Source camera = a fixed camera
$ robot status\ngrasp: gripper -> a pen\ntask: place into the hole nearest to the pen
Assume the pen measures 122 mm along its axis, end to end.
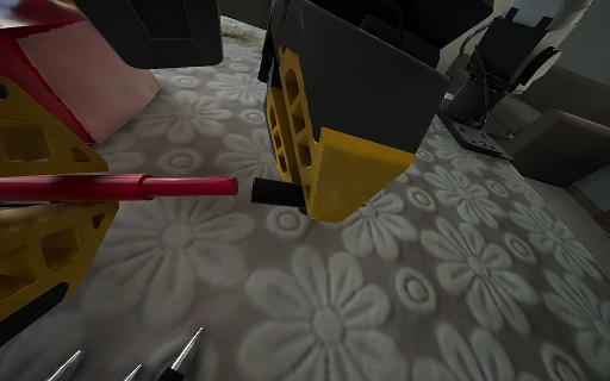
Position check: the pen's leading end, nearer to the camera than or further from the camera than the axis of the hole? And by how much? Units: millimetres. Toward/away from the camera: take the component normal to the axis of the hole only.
Hard to tell from this view: somewhere between 16 mm nearer and 11 mm further. A closer look or another angle would help.
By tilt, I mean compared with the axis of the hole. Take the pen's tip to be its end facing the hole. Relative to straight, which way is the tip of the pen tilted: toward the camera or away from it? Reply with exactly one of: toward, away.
toward
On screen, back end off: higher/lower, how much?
Lower, 8°
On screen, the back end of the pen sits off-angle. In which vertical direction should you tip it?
Up
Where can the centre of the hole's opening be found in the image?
(252, 189)
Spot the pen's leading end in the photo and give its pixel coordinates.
(235, 186)
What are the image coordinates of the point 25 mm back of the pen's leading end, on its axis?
(173, 187)
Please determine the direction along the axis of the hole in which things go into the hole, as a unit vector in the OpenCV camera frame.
[0.93, 0.13, 0.33]
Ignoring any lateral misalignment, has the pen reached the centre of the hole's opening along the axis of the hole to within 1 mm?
no
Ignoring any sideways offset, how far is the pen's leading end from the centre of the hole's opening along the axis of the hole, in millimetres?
7 mm
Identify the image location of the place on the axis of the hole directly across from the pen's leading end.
(234, 187)
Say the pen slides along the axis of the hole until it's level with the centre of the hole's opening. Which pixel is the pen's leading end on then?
(252, 188)
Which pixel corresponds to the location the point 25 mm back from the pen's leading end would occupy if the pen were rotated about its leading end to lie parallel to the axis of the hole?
(159, 176)
